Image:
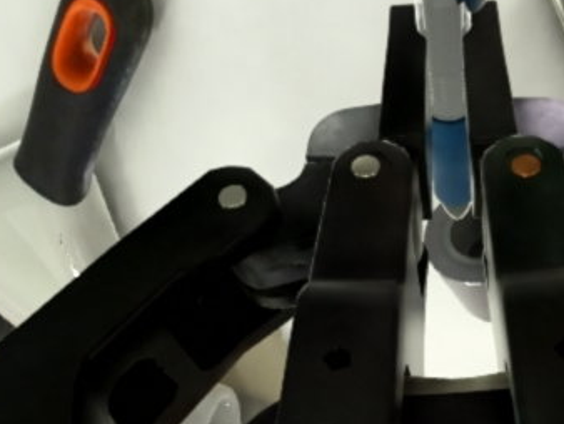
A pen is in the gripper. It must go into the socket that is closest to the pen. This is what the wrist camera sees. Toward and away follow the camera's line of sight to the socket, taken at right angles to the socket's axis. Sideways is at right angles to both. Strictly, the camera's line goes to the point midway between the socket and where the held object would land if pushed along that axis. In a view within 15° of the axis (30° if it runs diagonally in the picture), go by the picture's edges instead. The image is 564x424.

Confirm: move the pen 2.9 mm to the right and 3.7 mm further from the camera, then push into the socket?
Not yet. That move goes the wrong way. Tilt the pen's rear end 11° to the left and 10° further from the camera, pivoting on its leading end. Move the pen 2.9 mm to the right and 3.7 mm nearer to the camera. Then slide it straight in.
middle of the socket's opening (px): [479, 231]
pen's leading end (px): [457, 213]
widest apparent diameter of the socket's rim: 61 px
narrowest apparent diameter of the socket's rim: 51 px
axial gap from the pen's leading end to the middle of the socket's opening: 8.1 mm
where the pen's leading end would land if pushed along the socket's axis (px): [465, 226]
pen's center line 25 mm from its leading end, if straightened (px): [430, 164]
